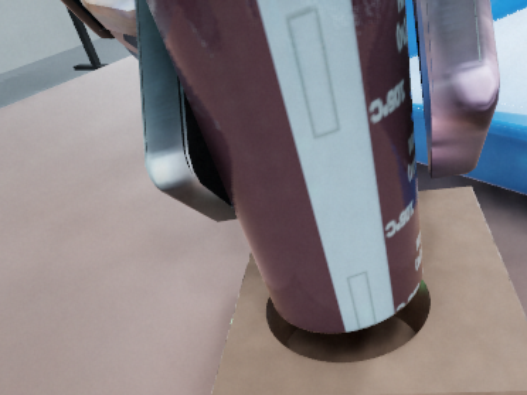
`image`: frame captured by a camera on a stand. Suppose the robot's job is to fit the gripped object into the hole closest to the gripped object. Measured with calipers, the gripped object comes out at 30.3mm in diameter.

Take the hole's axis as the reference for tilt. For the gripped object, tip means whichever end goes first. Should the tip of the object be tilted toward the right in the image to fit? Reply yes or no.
no

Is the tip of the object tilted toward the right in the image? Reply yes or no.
yes

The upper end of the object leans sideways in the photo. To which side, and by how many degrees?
Left, 6°

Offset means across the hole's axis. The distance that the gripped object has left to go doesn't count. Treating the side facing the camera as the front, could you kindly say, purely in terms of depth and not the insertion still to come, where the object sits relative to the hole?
Behind it

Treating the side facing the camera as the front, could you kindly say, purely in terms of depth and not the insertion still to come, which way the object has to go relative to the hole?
Toward the front

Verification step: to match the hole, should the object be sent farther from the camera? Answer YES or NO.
NO
